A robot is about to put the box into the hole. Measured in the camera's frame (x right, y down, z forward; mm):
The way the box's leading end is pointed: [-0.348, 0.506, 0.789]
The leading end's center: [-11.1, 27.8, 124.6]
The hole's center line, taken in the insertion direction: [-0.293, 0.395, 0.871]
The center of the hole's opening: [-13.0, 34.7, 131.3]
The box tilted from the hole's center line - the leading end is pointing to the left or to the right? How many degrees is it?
left, 4°
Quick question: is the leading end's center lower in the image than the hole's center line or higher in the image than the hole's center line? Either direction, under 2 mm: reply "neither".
higher
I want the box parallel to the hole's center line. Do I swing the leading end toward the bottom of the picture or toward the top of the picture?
up
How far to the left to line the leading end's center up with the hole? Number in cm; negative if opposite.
-0.08
